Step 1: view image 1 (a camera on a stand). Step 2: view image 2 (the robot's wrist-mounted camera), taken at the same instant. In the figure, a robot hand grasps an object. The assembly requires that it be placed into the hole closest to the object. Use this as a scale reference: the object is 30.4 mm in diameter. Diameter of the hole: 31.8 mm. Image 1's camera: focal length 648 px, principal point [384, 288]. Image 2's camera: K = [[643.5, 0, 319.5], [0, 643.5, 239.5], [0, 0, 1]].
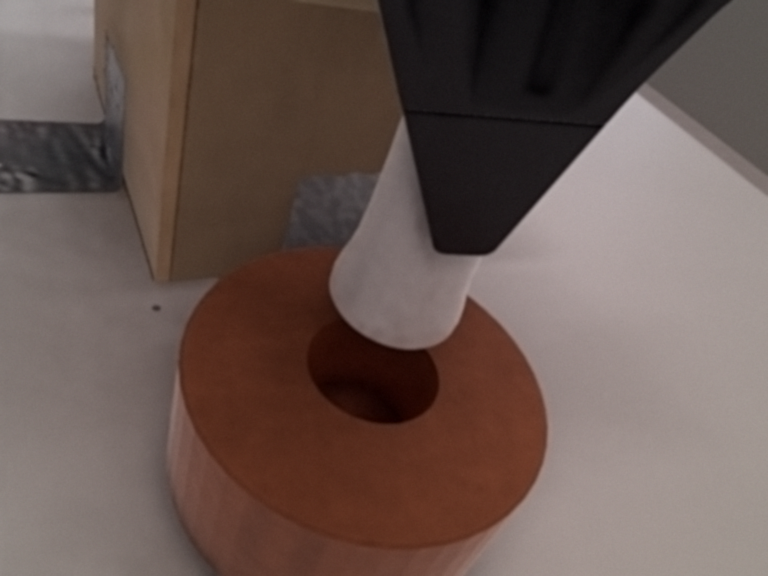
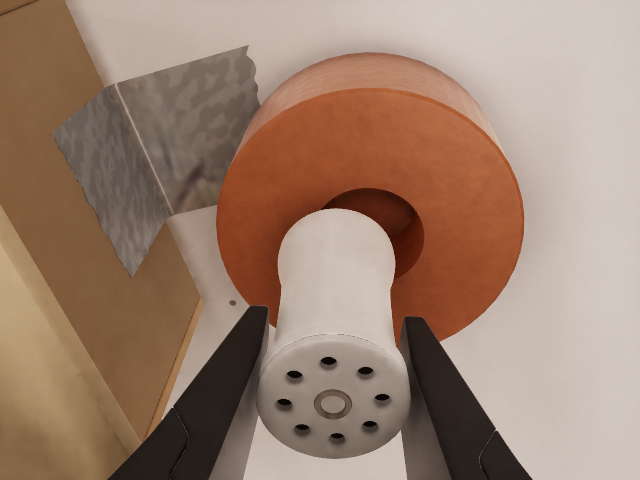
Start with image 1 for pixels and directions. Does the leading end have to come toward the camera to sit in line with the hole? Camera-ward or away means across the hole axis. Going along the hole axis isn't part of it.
yes
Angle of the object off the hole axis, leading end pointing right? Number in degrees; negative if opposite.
-2
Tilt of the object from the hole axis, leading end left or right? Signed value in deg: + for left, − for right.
2
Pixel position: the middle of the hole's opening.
[374, 366]
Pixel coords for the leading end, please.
[392, 301]
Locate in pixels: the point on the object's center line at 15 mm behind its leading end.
[415, 252]
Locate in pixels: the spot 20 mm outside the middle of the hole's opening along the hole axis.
[400, 305]
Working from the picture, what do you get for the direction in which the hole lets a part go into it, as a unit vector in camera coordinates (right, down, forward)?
[-0.28, 0.72, 0.63]
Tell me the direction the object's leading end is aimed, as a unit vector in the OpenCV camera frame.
[-0.32, 0.70, 0.64]
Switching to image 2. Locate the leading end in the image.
[336, 257]
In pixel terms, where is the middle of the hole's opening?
[367, 238]
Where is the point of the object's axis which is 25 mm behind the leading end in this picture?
[335, 312]
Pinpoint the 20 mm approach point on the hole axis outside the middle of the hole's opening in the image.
[367, 277]
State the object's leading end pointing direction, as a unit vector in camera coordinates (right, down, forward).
[0.03, -0.47, 0.88]
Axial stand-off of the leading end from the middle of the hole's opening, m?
0.0135 m
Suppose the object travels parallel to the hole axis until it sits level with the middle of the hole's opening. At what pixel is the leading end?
[338, 232]
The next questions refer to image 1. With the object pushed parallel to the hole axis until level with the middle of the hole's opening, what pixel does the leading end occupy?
[376, 340]
